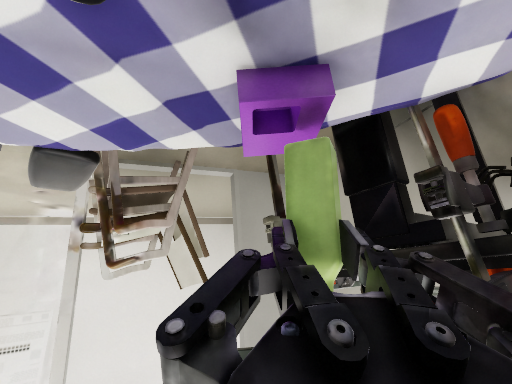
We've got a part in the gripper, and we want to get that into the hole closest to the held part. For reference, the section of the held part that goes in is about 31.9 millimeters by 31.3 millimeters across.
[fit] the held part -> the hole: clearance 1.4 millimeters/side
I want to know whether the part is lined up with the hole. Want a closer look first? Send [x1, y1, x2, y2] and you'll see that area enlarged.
[180, 50, 440, 310]
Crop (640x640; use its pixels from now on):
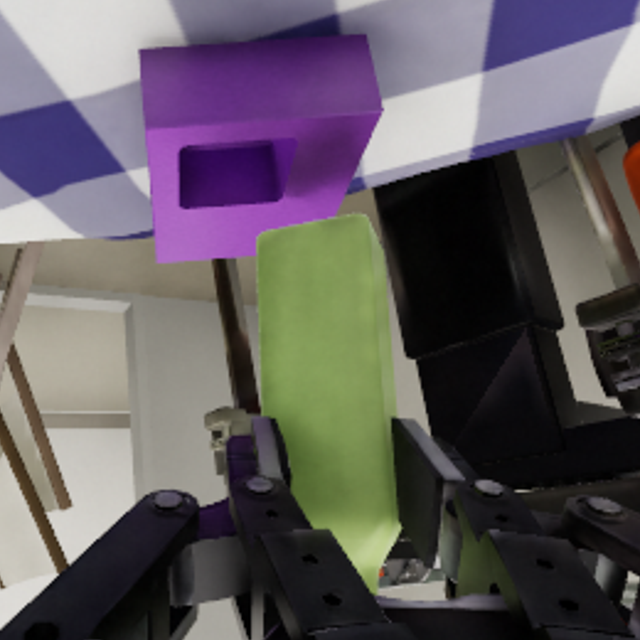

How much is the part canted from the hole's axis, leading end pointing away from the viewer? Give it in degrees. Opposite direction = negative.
-4

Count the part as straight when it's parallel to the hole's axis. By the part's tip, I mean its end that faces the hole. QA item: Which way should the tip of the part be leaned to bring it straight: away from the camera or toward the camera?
The tip should be leaned 4° away from the camera.

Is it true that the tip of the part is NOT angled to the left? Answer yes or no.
yes

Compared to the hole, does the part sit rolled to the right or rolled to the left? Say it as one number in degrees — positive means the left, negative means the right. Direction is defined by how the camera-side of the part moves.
+27

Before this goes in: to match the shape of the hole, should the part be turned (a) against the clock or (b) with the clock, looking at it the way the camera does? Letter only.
b

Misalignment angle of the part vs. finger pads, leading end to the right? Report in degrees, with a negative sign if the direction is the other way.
-1

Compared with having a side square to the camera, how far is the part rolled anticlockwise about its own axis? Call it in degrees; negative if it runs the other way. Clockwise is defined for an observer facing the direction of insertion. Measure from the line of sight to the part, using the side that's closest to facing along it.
+12

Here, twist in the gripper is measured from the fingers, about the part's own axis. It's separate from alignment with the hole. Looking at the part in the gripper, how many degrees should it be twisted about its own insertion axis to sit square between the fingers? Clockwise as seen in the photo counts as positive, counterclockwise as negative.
24°

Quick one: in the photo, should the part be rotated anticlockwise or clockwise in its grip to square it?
It should be rotated clockwise in its grip.
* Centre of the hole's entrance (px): (234, 176)
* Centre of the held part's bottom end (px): (321, 238)
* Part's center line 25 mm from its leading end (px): (326, 320)
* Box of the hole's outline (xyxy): [178, 137, 299, 209]
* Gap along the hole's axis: 24.2 mm
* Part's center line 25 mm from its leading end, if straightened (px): (335, 317)
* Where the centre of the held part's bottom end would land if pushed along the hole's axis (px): (309, 168)
